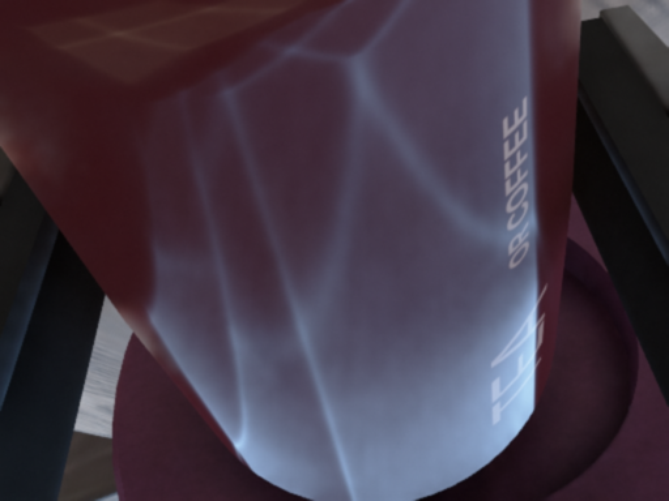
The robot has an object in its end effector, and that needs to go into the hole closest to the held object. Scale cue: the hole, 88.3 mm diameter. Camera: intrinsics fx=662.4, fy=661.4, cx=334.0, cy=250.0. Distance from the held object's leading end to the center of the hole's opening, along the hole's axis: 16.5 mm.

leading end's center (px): (363,311)
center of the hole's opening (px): (441,334)
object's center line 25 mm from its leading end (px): (348,260)
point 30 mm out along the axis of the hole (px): (431,256)
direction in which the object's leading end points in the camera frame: [0.15, 0.47, 0.87]
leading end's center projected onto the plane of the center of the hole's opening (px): (374,350)

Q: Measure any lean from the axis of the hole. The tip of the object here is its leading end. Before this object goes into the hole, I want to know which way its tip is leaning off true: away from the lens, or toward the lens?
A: Away from the lens

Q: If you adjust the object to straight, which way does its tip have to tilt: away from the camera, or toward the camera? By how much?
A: Toward the camera, 12.3 degrees

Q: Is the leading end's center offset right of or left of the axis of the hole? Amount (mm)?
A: 16.8 mm left

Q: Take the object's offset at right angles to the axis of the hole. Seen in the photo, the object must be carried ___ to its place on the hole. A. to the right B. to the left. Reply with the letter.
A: A

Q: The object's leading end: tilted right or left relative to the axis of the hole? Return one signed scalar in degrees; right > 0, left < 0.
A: -0.8

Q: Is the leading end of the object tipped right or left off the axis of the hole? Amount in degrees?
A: 0.8 deg left
